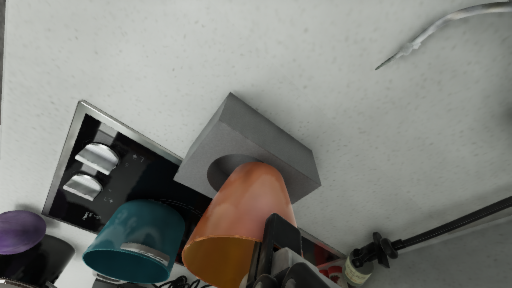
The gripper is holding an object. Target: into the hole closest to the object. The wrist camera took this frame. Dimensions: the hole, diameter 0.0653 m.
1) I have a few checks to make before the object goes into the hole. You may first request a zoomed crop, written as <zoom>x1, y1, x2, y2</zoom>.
<zoom>170, 78, 380, 288</zoom>
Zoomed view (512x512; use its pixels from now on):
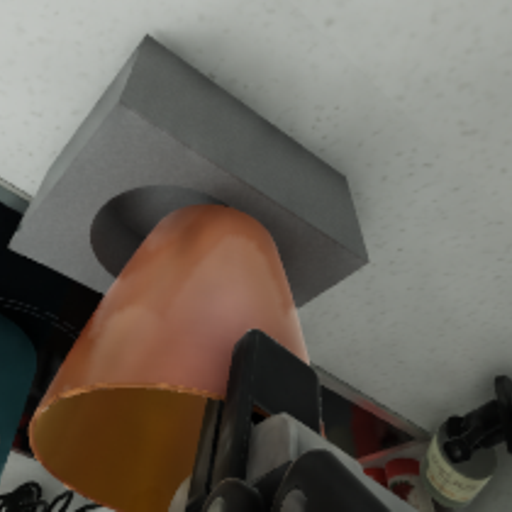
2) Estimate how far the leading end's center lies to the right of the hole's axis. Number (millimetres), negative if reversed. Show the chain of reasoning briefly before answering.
Leading end at [213, 251], hole at [170, 247]
Gap along the axis ≈ 2.5 mm
Pushed straight in, it lands at [213, 246]
Its miss has a component of 42.3 px right
Scale that way ≈ 2.49 px/mm
Offset = 42.3 / 2.49 = 17.0 mm
So: 17.0
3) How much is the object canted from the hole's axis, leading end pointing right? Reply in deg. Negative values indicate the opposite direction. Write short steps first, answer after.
Leading end at [213, 251]
50 mm back along its center line: [193, 368]
If it were straight, that would be at [205, 372]
The difference has a component of 12.6 px left
At about 3.22 px/mm, that's 12.6 / 3.22 = 3.9 mm
Its rear end leans asin(3.9 / 50) = 4° that way, so its leading end points right
So: 4
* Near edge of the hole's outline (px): [175, 185]
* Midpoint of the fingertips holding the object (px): [267, 363]
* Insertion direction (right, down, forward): [0.05, -0.60, 0.80]
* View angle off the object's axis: 46°
